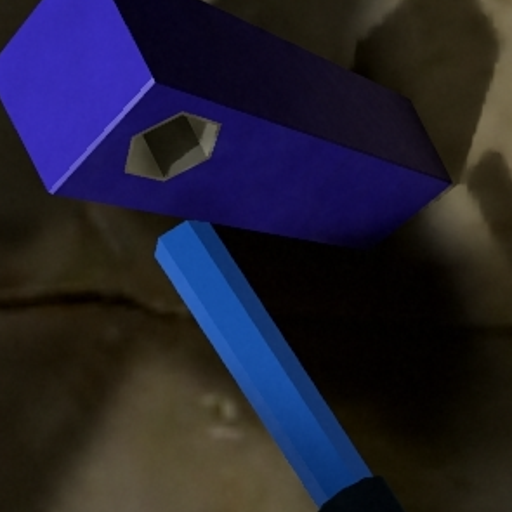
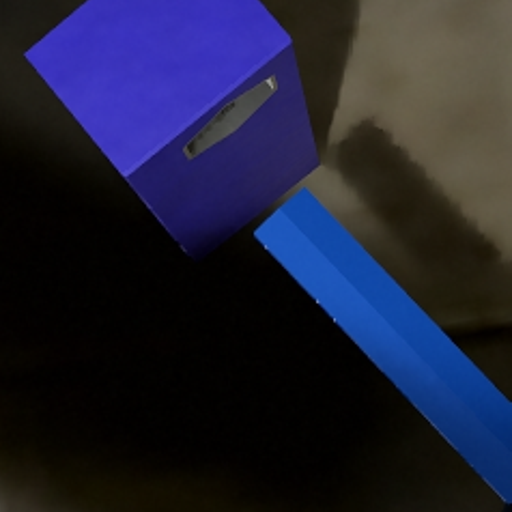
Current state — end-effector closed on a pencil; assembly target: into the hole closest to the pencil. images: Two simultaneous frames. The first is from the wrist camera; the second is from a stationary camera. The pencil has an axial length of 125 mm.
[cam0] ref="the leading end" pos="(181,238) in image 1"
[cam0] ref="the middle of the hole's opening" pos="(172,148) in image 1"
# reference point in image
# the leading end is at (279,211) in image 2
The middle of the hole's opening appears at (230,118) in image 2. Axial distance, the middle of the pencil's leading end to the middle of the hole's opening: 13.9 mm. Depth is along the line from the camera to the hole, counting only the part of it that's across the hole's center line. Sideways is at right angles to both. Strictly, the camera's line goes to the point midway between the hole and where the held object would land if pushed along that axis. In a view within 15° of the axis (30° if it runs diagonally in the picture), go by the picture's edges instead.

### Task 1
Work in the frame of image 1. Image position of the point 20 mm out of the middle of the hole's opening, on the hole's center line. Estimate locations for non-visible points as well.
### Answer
(233,266)
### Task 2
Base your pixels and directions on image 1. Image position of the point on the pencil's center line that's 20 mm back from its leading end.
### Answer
(256,354)
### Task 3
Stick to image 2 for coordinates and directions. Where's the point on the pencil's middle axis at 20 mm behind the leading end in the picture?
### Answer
(392,331)
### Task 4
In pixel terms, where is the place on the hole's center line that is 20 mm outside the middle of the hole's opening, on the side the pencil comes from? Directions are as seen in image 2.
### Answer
(331,238)
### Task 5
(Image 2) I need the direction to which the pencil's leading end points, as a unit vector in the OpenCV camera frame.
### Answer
[-0.65, -0.74, 0.15]
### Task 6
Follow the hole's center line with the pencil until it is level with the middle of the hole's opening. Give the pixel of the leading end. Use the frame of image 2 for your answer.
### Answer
(208,126)
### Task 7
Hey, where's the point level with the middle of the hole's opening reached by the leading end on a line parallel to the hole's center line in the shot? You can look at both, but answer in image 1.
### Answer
(138,154)
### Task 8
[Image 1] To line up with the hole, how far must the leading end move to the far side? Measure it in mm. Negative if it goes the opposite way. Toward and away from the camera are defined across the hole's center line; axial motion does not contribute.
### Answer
1.7
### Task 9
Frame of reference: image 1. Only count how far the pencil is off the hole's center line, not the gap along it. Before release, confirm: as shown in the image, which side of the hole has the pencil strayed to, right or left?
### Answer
Left
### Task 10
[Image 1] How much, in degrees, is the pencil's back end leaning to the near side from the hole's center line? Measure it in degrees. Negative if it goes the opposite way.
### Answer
-1
